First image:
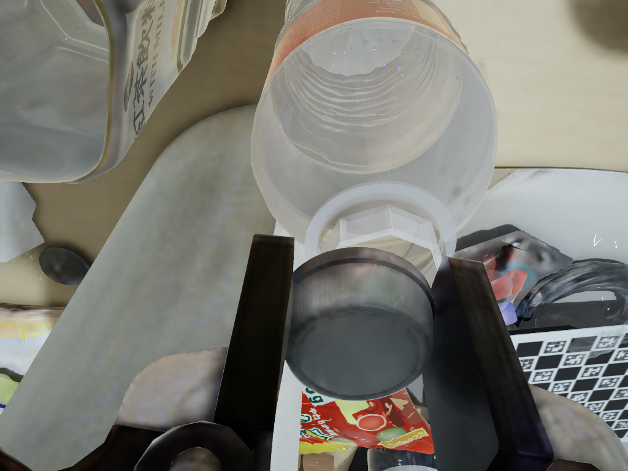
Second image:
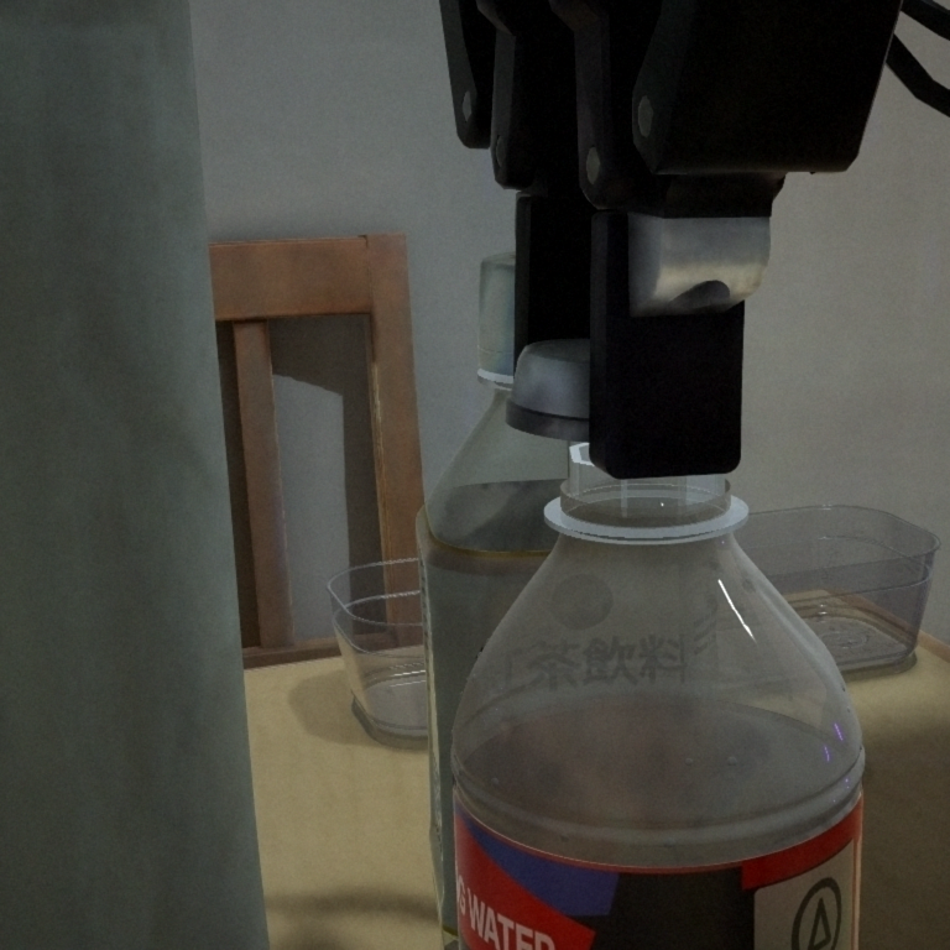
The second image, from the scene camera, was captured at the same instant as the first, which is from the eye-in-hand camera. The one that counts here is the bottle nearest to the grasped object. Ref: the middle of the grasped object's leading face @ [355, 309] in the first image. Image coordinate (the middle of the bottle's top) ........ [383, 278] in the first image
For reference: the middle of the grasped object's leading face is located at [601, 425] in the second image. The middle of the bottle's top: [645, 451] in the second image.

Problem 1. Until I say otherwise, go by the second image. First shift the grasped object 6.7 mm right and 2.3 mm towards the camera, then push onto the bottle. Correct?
Not yet. Tilt the grasped object's rear end 4° left, pivoting on its leading end. Then make that move, and slide it straight on.
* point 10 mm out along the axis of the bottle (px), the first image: [387, 319]
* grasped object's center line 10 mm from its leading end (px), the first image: [357, 350]
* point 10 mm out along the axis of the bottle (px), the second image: [645, 387]
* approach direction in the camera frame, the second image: [0.03, 0.97, 0.25]
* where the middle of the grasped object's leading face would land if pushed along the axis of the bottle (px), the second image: [602, 448]
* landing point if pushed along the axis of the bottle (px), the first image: [354, 295]

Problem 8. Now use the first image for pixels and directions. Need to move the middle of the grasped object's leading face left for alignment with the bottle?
no

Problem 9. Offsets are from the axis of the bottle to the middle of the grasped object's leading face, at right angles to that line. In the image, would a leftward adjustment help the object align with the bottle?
No
